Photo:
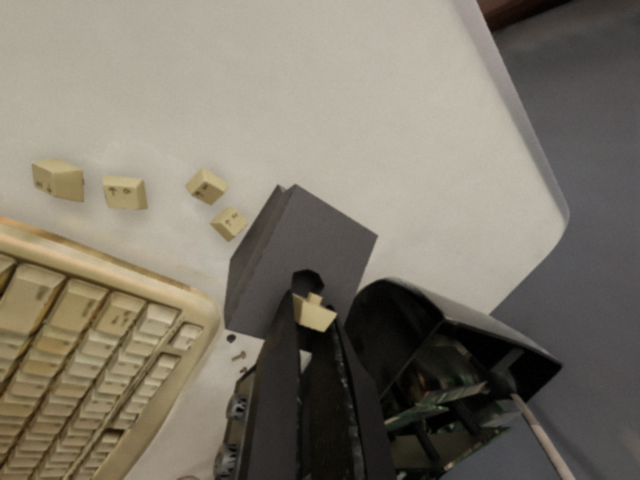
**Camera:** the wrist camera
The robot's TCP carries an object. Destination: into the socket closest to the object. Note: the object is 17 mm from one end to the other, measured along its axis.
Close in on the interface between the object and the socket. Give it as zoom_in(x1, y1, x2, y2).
zoom_in(240, 240, 350, 350)
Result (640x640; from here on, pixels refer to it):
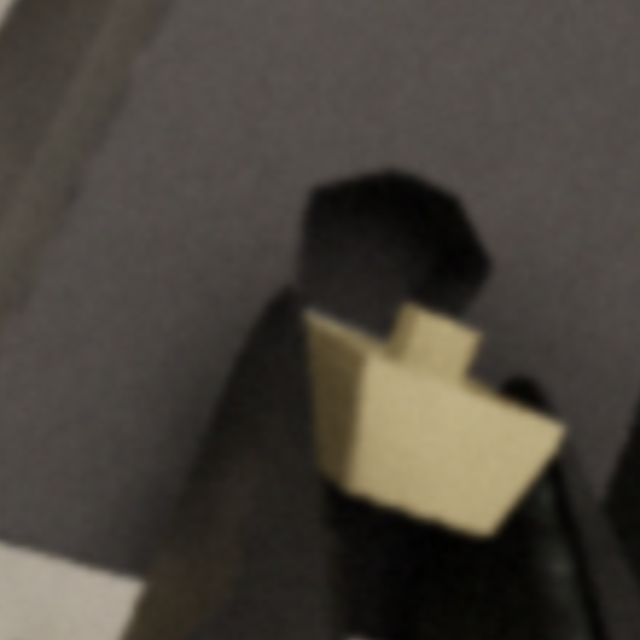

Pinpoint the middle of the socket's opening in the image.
(392, 260)

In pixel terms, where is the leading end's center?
(368, 370)

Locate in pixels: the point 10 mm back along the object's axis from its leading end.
(418, 404)

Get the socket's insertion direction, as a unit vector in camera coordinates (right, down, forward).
[-0.43, -0.01, 0.90]

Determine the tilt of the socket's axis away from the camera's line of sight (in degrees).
25

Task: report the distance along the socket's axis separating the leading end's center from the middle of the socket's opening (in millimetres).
3

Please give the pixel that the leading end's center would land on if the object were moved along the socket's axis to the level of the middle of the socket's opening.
(355, 361)

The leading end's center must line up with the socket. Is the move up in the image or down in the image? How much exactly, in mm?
8 mm up

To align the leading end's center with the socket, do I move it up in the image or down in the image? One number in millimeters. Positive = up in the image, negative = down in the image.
8

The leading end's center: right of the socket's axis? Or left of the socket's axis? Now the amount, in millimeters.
3 mm left

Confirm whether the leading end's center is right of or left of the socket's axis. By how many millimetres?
3 mm left
